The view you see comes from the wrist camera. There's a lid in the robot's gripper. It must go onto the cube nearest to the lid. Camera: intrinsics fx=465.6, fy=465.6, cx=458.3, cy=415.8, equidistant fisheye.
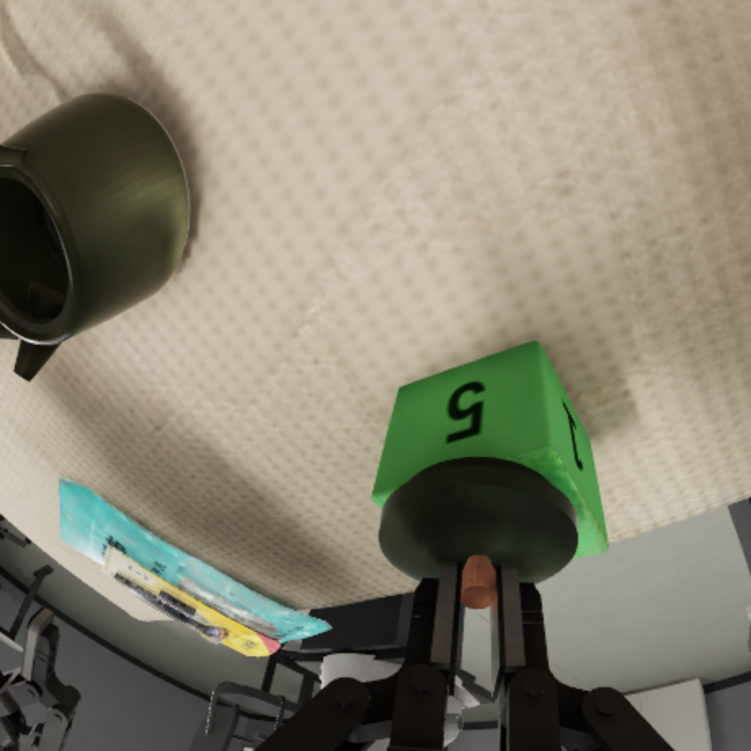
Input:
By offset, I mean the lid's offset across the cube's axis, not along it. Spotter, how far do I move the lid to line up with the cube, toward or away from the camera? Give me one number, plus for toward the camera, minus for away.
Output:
-13.2 mm
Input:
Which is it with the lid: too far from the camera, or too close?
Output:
Too close to the camera, 13.2 mm.
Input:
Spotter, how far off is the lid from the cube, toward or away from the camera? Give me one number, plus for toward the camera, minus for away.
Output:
+13.2 mm
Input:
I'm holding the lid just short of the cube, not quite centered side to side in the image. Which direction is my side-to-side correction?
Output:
Rightward.
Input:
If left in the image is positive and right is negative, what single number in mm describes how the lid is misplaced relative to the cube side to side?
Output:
+6.9 mm
